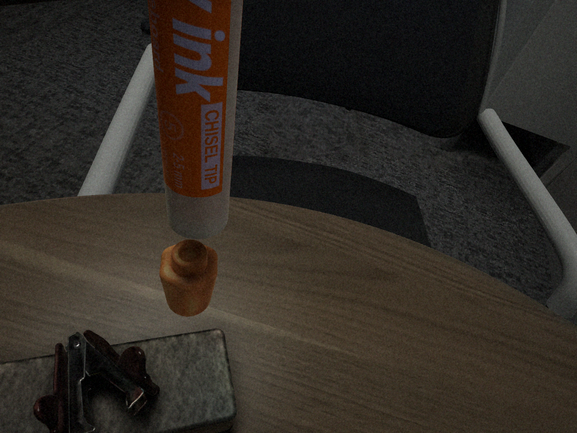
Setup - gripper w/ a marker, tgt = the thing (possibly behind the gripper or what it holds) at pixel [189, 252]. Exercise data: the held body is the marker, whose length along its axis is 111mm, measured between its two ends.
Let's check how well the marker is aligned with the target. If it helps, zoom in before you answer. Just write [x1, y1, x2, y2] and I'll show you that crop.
[90, 100, 280, 290]
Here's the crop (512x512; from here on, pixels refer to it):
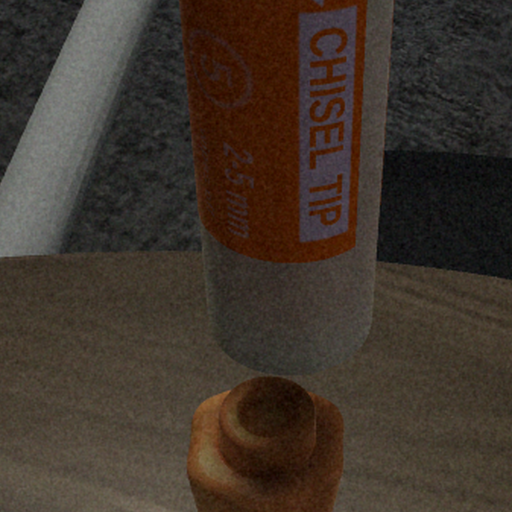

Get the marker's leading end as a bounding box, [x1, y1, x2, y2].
[209, 263, 371, 377]

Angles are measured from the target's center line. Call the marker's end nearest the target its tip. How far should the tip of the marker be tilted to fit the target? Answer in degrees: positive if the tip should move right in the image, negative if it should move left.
-2°

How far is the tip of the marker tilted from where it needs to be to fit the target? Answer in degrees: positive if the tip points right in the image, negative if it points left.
+2°

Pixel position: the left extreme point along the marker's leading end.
[208, 317]

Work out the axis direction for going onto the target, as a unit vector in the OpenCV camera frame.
[-0.20, 0.64, 0.75]

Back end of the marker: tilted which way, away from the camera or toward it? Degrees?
Away from the camera, 5°

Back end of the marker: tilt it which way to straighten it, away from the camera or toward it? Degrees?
Toward the camera, 5°

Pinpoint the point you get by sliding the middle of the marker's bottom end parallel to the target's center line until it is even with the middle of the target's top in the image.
[289, 377]

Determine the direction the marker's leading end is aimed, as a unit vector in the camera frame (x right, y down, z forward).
[-0.16, 0.70, 0.70]

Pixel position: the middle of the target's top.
[268, 411]

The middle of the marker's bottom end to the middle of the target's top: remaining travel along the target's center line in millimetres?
11 mm

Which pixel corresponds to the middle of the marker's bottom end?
[291, 317]

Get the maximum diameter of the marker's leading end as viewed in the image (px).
163

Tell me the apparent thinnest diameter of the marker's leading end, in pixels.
113

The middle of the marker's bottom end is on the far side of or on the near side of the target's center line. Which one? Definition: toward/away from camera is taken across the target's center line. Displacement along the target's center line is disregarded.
Far side

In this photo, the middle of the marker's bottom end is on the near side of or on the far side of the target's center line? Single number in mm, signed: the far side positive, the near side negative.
5

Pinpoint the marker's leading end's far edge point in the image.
[292, 263]

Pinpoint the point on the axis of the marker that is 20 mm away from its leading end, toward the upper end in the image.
[290, 174]
